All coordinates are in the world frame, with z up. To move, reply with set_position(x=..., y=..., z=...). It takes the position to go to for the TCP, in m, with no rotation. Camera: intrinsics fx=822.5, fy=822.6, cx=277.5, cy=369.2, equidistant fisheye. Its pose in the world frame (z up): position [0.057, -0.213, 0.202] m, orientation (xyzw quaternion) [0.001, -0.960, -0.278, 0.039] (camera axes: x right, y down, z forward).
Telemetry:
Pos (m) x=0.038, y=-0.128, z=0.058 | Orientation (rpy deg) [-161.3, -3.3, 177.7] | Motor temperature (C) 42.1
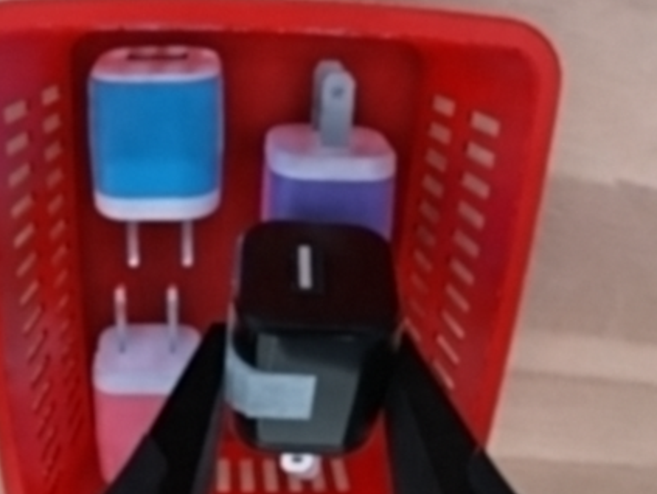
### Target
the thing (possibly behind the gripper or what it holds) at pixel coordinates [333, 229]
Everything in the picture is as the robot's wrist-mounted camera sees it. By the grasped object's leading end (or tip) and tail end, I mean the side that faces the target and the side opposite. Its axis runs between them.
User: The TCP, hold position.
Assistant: set_position(x=0.038, y=-0.128, z=0.058)
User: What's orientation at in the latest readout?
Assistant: [-161.3, -3.3, 177.7]
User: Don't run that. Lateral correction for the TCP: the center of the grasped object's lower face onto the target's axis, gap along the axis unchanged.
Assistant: set_position(x=0.032, y=-0.138, z=0.058)
